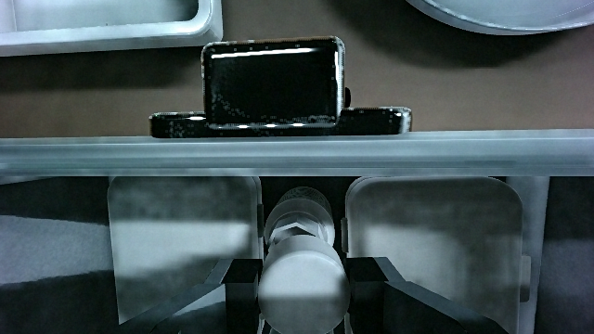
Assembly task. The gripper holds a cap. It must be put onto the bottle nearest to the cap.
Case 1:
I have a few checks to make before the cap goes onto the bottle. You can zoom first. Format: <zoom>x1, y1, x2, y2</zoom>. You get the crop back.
<zoom>230, 160, 390, 320</zoom>
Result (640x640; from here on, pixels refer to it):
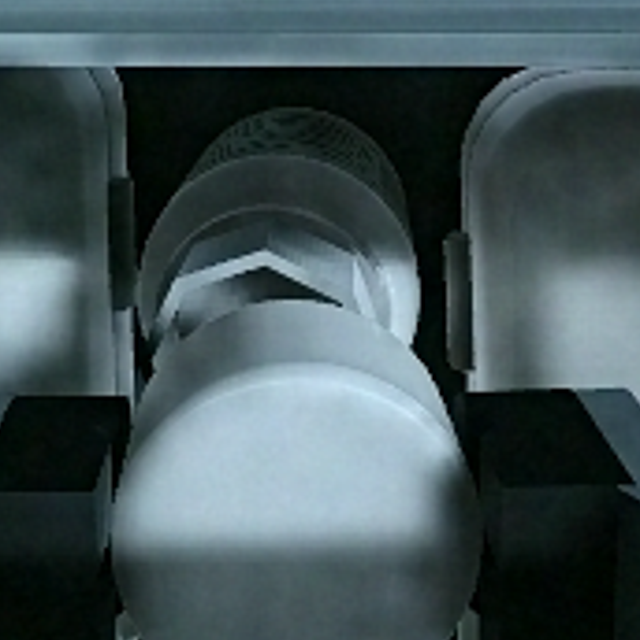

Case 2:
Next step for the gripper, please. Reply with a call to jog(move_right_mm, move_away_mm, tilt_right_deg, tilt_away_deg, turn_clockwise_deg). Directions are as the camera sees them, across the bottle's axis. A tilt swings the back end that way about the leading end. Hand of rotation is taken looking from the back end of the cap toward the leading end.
jog(-4.1, -4.8, -6, 1, 0)
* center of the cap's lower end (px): (290, 451)
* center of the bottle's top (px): (260, 371)
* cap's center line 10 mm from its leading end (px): (295, 517)
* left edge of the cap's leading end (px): (132, 427)
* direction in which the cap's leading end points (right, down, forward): [-0.01, -0.11, 0.99]
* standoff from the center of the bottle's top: 4.7 mm
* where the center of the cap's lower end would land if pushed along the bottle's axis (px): (294, 425)
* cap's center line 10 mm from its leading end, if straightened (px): (281, 517)
